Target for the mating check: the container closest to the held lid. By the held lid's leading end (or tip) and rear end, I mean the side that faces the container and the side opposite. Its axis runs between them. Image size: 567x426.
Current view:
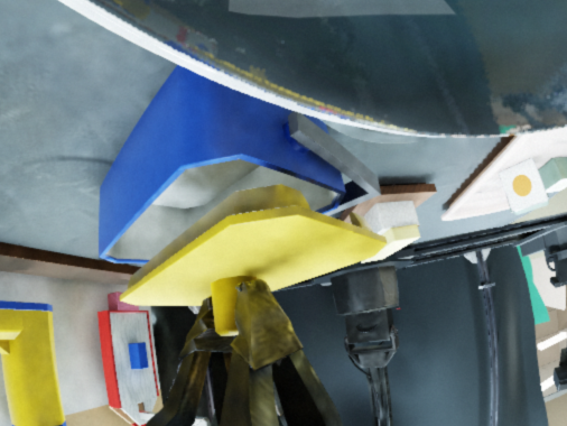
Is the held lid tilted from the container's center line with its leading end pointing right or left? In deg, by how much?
Right, 1°
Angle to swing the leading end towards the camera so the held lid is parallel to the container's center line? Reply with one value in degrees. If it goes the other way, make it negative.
5
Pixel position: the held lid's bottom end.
[231, 253]
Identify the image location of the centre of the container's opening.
[203, 233]
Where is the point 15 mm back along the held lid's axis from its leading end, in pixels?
[235, 286]
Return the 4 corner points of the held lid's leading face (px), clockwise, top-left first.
[125, 280], [256, 173], [374, 220], [221, 285]
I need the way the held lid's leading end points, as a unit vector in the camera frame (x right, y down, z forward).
[-0.12, -0.96, 0.27]
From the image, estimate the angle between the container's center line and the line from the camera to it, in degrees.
72°
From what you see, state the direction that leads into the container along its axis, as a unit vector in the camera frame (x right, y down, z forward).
[-0.13, -0.97, 0.19]
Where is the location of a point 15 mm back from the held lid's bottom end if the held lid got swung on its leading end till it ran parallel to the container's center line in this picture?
[235, 286]
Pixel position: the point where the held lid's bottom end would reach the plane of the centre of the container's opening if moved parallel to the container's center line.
[228, 230]
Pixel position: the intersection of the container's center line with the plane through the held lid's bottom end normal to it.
[205, 257]
